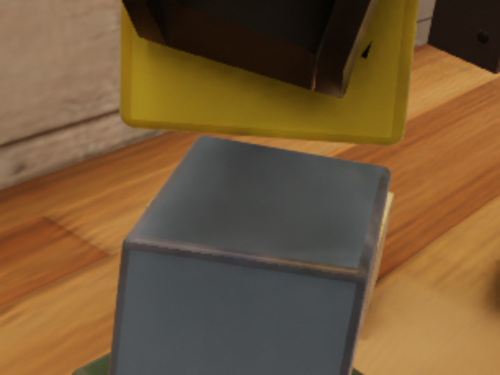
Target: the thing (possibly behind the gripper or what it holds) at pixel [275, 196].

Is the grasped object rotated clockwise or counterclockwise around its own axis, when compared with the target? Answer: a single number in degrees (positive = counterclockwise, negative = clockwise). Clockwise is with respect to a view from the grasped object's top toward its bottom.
4
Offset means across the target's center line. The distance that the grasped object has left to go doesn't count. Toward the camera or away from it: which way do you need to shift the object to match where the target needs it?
Away
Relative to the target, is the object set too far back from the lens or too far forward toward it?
Too far forward toward the lens, 6.0 mm.
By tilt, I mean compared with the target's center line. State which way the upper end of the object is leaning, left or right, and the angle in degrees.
Left, 4 degrees
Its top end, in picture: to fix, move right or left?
right
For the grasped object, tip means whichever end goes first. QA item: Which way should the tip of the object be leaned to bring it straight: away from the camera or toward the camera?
The tip should be leaned 5° away from the camera.
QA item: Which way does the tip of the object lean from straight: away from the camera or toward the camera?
The tip leans 5° toward the camera.
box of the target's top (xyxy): [118, 130, 393, 276]
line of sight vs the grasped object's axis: 70°
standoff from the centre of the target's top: 18.0 mm
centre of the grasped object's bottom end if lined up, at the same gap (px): [292, 77]
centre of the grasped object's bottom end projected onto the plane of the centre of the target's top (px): [265, 220]
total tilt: 6°
